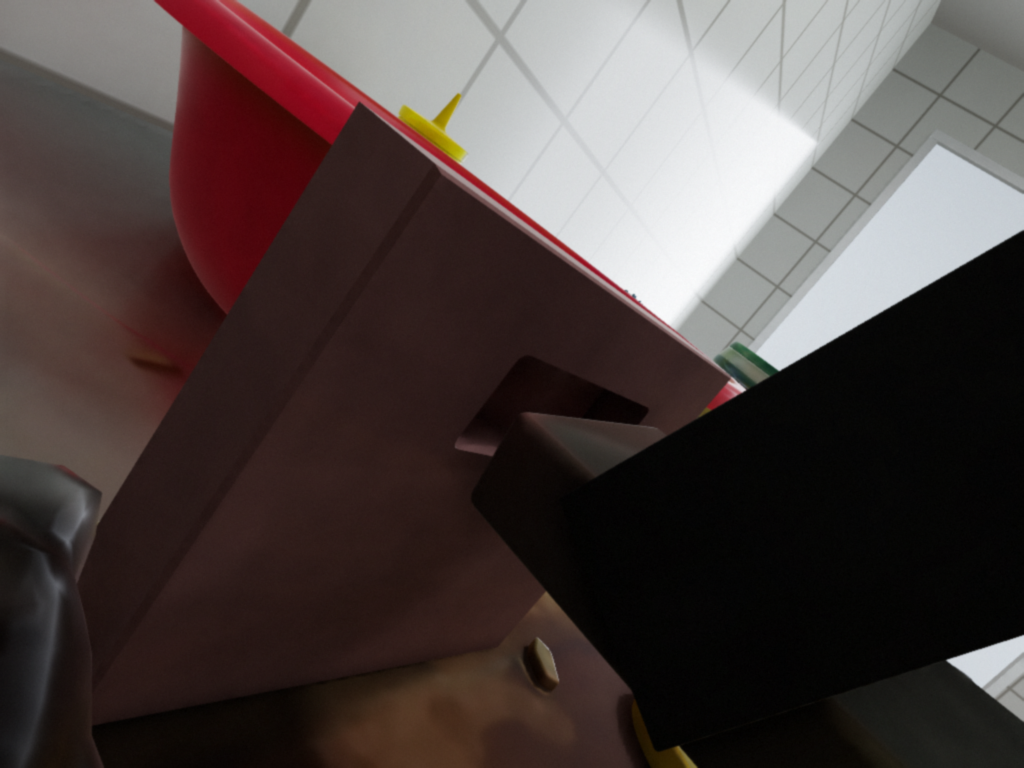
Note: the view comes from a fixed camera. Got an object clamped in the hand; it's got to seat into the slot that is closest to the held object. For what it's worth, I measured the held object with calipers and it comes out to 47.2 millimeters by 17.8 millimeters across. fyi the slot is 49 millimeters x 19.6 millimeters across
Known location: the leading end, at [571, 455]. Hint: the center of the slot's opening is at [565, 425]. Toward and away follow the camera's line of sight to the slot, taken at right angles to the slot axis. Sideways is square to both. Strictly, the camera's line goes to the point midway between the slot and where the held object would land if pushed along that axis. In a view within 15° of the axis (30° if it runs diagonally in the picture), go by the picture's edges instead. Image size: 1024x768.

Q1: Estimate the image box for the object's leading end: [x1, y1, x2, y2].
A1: [461, 404, 656, 494]

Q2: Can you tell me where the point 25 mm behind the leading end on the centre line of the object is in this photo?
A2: [672, 550]

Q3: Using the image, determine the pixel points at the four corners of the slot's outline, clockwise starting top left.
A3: [523, 352], [651, 409], [594, 476], [450, 447]

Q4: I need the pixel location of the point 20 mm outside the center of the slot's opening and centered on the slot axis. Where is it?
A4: [637, 501]

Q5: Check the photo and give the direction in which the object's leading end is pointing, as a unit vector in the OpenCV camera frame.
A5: [-0.60, -0.54, 0.59]

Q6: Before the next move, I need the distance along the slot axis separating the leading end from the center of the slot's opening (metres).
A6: 0.0049

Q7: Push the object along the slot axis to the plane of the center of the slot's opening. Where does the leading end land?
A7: [555, 438]

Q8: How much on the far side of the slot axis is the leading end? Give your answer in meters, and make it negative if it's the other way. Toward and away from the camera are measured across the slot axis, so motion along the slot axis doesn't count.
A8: 0.0008

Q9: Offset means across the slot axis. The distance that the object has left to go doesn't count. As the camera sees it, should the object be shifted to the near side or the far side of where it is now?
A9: the near side

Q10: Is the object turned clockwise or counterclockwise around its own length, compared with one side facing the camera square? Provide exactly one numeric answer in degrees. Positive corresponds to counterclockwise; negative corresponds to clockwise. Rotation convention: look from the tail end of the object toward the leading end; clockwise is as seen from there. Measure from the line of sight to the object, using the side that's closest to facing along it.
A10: 22

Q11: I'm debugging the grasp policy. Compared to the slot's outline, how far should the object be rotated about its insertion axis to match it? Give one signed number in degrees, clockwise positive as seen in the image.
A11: 7°

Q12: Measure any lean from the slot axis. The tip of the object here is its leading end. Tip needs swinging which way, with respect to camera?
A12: Toward the camera.

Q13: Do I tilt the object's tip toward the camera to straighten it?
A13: Yes.

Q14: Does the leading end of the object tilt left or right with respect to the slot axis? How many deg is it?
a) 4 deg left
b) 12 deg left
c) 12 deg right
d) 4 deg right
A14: a

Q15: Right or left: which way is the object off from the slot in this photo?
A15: It's off to the left.

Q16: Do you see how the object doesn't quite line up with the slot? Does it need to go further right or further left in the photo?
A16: It needs to go further right.

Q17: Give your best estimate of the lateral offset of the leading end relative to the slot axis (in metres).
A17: 0.0031
